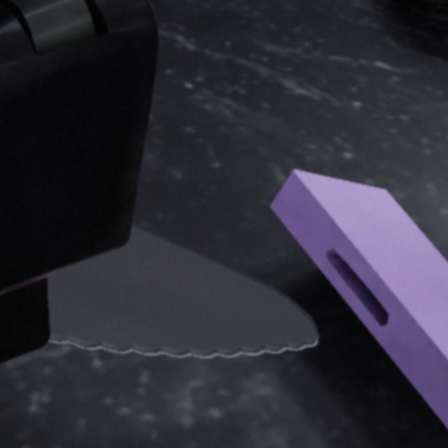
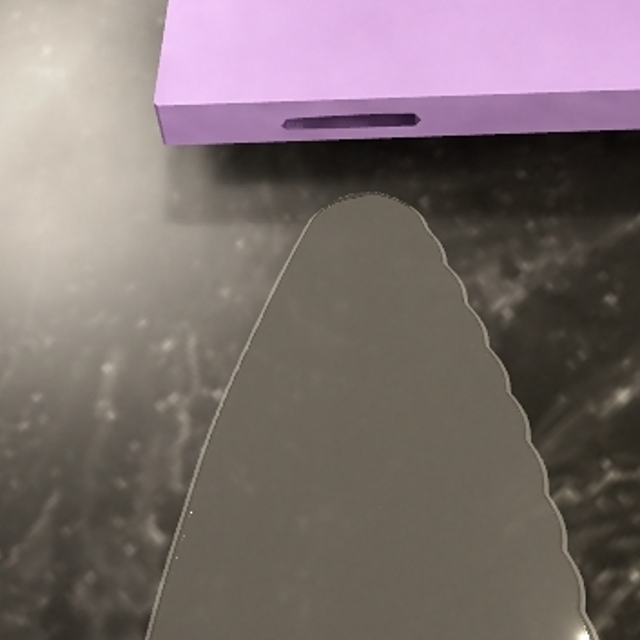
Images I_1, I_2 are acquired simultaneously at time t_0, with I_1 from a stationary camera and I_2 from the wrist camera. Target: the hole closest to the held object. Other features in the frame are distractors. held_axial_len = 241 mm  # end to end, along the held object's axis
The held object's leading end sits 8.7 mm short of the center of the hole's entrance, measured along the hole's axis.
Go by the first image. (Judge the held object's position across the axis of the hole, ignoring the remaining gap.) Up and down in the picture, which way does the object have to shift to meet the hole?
Up
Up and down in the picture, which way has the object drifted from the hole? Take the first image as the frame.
Down
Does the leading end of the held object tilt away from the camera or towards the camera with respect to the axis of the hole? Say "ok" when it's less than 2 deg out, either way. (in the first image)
ok
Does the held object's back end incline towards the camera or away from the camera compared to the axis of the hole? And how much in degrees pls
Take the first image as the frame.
Away, 1 deg
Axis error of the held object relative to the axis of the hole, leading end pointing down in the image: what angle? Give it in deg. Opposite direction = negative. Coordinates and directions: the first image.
0
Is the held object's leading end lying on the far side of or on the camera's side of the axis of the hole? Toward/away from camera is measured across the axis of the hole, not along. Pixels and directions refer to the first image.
Far side
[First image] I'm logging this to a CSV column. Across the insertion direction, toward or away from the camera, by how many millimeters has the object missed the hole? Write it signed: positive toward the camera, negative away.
-2.9
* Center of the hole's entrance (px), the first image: (357, 286)
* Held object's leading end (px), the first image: (312, 319)
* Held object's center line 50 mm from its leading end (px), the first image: (131, 289)
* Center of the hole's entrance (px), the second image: (351, 121)
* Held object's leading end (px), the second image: (365, 190)
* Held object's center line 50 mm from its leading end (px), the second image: (368, 447)
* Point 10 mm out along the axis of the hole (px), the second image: (351, 163)
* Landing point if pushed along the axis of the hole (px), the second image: (364, 154)
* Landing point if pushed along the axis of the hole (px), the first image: (340, 323)
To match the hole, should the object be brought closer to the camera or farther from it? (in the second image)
Closer
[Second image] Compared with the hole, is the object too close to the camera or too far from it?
Too far
